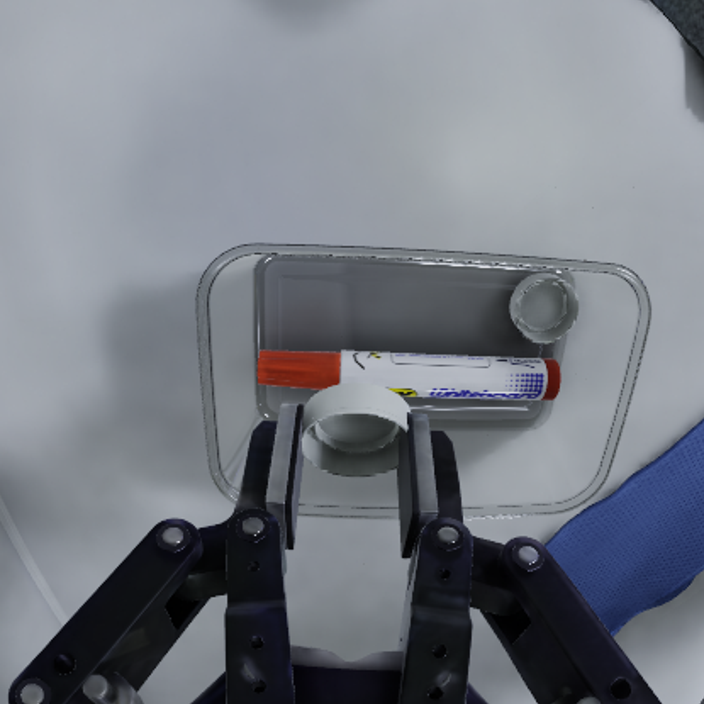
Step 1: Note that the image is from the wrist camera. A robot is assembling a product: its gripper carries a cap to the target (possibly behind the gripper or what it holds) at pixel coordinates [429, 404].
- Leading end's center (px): (357, 417)
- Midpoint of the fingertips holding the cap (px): (351, 430)
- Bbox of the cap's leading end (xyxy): [303, 382, 410, 448]
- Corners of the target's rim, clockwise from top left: (199, 251), (655, 274), (592, 508), (218, 506)
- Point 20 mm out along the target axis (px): (437, 434)
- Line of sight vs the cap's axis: 52°
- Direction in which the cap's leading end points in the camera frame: [0.02, -0.65, 0.76]
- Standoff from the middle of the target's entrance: 31.7 mm
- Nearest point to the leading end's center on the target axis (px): (442, 454)
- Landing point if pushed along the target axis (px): (355, 371)
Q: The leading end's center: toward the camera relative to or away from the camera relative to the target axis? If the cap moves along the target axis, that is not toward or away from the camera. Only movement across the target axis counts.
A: Toward
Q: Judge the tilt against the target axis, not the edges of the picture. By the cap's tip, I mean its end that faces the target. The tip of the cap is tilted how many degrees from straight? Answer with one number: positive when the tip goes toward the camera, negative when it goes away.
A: +21°
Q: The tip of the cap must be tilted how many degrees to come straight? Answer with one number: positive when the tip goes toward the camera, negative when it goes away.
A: -21°
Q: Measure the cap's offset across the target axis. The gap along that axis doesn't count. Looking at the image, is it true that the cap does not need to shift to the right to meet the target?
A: No
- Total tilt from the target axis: 21°
